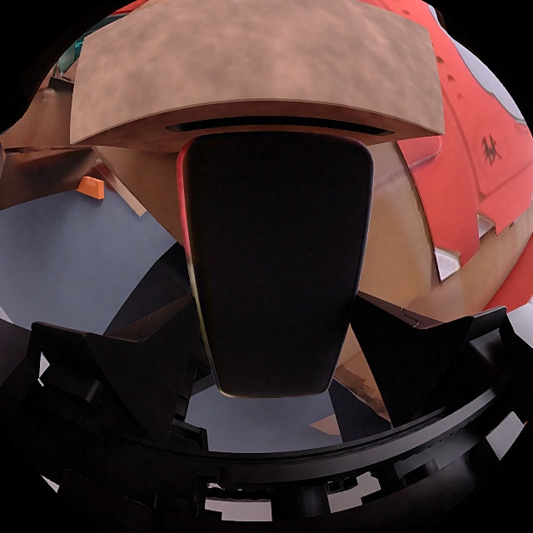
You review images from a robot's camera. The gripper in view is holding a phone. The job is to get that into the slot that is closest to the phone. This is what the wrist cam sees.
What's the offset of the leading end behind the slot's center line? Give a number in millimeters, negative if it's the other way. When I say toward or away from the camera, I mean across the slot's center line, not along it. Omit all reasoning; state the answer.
4
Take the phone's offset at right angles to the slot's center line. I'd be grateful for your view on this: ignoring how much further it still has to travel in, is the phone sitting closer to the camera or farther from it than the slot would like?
farther
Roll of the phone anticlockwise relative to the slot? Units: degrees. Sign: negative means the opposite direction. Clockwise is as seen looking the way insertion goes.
1
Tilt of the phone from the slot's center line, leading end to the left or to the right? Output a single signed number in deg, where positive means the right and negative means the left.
0
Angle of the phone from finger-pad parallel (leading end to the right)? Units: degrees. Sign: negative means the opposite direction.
-1
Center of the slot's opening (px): [284, 120]
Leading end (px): [276, 132]
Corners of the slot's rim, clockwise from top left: [172, 125], [389, 130], [374, 134], [183, 131]
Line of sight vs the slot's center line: 75 degrees
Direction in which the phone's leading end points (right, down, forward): [-0.01, -0.91, -0.42]
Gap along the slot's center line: 4 mm
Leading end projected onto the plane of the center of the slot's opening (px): [276, 122]
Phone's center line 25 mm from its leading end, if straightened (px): [277, 193]
